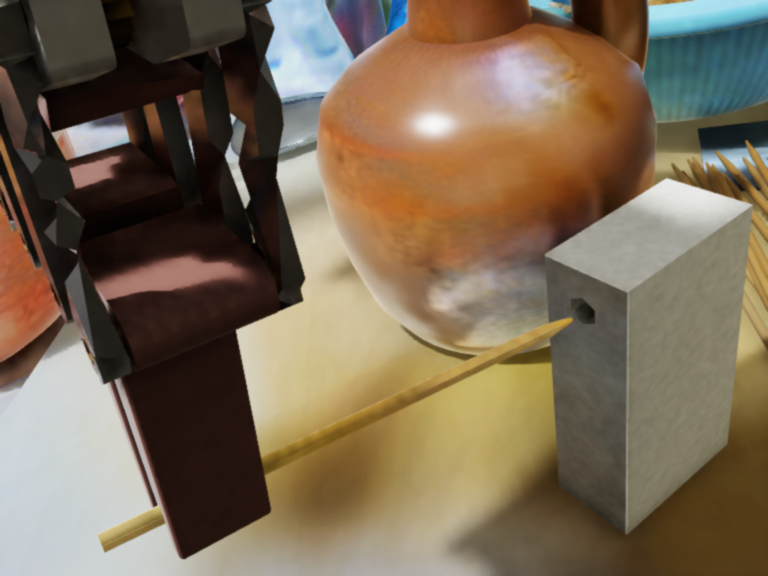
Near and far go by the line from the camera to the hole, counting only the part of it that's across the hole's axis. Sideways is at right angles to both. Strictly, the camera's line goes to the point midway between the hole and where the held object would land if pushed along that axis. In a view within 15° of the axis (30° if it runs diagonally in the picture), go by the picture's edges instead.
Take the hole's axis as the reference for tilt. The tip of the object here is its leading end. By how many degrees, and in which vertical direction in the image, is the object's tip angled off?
7.3° down

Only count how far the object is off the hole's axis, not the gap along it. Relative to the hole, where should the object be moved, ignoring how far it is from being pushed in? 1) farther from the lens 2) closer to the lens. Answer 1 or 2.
1
